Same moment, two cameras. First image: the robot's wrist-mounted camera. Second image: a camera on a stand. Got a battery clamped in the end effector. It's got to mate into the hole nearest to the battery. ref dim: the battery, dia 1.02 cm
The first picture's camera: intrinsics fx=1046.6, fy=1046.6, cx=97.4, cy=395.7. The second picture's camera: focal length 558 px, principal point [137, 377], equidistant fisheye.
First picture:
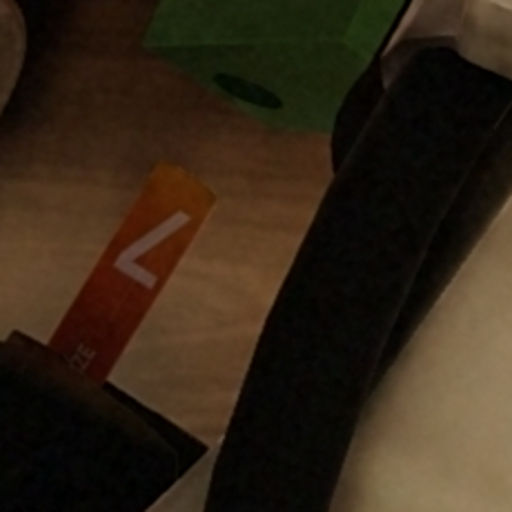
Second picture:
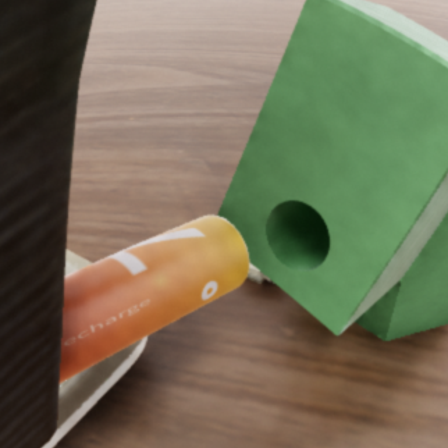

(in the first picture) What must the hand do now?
Swing the battery's tail end 9° right and 3° toward the camera, pivoting on its leading end. Move the battery 3 mm right and 2 mm away from the camera. Then slide it straight in.
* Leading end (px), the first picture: [190, 178]
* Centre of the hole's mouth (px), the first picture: [247, 91]
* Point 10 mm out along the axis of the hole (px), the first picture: [219, 155]
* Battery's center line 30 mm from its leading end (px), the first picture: [80, 355]
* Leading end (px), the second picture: [222, 251]
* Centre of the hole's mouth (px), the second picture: [297, 236]
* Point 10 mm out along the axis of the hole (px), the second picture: [260, 255]
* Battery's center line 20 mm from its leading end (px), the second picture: [96, 311]
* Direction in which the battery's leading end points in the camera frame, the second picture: [0.78, -0.45, 0.43]
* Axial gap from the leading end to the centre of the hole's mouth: 15 mm
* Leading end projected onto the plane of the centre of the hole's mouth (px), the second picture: [281, 223]
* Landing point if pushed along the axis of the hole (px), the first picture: [232, 81]
